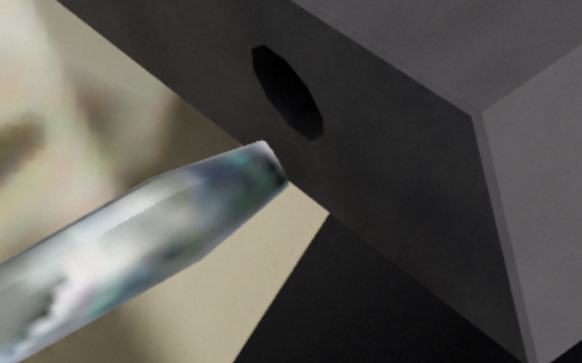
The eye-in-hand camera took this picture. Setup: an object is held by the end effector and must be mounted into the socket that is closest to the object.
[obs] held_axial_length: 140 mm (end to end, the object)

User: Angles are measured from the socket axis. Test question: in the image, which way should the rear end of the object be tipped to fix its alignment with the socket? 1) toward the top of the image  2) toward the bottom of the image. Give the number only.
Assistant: 2
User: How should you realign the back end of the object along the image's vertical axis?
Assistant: Tilt it down
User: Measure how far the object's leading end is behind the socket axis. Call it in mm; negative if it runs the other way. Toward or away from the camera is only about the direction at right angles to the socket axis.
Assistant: -0.1
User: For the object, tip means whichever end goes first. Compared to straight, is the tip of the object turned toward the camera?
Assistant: Yes
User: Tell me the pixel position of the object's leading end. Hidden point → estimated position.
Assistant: (275, 162)
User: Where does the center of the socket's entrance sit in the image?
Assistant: (287, 93)
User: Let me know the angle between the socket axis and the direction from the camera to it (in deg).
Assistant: 70.8°
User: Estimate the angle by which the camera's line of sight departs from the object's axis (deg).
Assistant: 82.5°
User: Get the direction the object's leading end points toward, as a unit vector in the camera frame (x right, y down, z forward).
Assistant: [0.87, -0.49, -0.05]
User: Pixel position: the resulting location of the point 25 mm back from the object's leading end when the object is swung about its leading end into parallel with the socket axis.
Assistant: (60, 309)
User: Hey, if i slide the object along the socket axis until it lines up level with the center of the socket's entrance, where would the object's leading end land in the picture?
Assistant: (316, 134)
